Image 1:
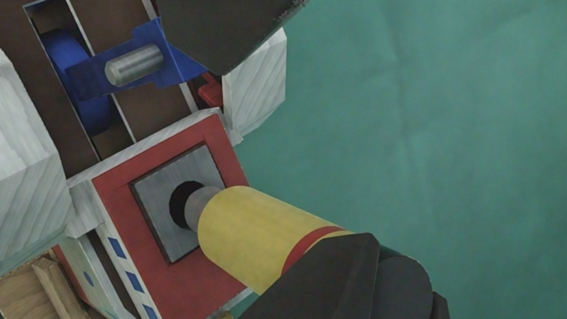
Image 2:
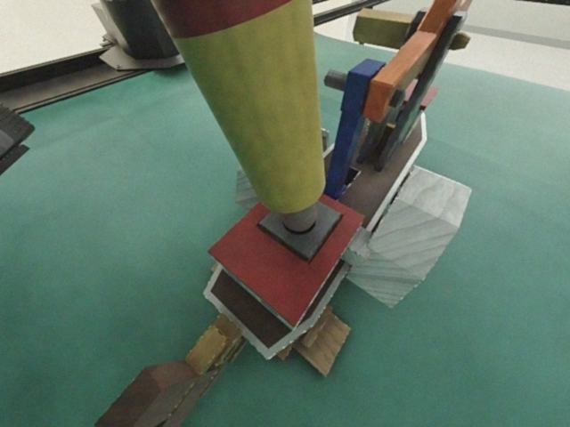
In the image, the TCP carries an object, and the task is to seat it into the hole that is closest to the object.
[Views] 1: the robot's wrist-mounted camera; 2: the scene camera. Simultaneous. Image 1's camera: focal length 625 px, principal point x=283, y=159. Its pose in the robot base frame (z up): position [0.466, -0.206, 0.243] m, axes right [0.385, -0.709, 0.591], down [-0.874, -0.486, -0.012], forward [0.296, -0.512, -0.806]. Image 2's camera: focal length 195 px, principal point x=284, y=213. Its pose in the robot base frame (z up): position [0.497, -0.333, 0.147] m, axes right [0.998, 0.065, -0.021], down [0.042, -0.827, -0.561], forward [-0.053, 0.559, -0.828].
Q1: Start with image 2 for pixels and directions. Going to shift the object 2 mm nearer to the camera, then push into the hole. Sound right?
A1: No. That move goes the wrong way. Tilt the object's tail end 11° to the right, pivoting on its leading end. Shift the object 2 mm further from the camera. Then push it straight in.
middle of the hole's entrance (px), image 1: x=191, y=205
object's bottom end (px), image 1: x=202, y=207
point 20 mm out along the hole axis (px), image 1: x=226, y=208
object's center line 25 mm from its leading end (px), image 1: x=242, y=230
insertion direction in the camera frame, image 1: [-0.59, 0.01, 0.81]
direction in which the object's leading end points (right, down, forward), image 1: [-0.52, -0.17, 0.84]
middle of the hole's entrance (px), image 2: x=299, y=219
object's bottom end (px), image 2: x=300, y=218
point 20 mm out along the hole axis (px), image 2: x=301, y=188
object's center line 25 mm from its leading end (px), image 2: x=287, y=176
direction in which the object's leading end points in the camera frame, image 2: [0.22, 0.54, 0.81]
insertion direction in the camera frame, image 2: [0.02, 0.56, 0.83]
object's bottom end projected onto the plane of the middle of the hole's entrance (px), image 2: x=299, y=223
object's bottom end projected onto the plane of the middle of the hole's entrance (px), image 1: x=196, y=207
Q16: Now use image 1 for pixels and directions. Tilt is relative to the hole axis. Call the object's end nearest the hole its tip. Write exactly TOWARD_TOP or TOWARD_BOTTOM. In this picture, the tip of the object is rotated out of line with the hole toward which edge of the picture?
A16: TOWARD_TOP
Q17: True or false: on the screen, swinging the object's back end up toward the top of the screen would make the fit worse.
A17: False
